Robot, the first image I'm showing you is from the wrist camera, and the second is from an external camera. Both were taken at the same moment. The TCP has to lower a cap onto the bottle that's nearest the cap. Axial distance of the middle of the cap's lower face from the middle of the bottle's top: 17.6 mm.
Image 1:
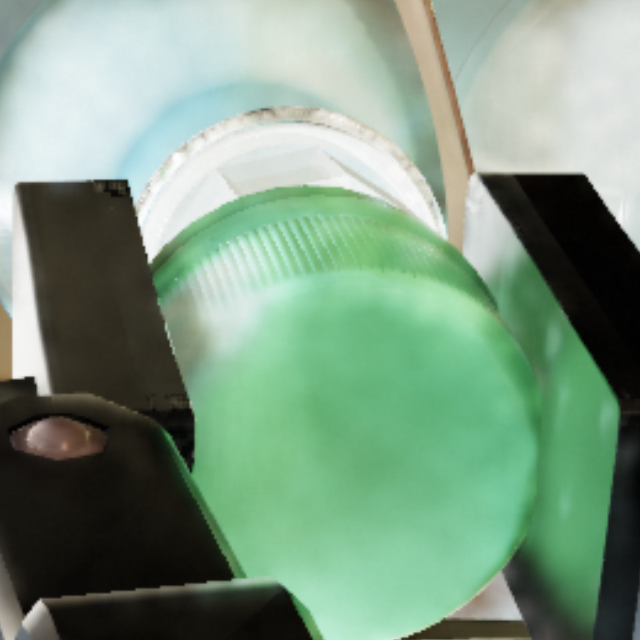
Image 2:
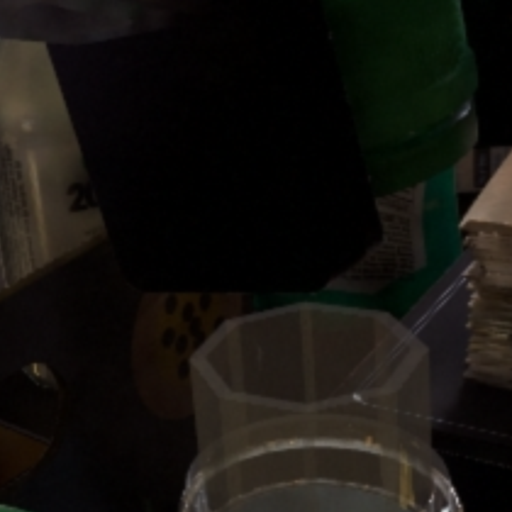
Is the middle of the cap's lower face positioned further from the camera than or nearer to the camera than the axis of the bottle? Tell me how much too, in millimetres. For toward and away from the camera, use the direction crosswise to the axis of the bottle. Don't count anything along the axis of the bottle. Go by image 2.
Further, 3.1 mm

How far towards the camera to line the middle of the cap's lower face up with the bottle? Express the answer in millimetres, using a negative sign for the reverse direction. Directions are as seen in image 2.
3.1

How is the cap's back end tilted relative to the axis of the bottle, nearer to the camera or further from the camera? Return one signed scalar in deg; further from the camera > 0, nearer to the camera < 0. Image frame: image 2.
3

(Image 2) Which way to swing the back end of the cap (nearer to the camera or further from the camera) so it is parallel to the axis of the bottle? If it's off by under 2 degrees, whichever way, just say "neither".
Nearer

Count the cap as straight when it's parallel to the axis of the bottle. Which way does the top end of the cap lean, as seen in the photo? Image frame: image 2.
Left

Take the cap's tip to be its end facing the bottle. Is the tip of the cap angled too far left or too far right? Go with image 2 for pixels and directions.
Too far right

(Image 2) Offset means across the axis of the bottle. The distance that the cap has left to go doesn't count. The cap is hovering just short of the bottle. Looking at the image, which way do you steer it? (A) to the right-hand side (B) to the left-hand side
B

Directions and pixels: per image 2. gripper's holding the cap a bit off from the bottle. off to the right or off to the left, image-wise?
to the right
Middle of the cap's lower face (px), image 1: [295, 363]
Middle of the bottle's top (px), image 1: [316, 316]
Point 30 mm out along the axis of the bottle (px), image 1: [389, 412]
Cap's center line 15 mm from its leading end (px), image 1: [334, 448]
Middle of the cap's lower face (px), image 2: [325, 162]
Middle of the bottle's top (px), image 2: [305, 353]
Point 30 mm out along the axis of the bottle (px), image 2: [285, 42]
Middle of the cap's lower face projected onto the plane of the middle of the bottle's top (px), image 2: [334, 336]
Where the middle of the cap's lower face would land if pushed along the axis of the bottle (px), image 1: [261, 311]

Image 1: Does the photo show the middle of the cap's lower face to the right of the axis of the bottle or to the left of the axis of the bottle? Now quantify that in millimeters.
Left, 4.1 mm

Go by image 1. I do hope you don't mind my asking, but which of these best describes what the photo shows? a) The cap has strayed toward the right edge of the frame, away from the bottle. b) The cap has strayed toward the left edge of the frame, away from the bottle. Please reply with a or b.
b

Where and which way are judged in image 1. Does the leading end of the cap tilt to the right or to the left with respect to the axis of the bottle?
Left
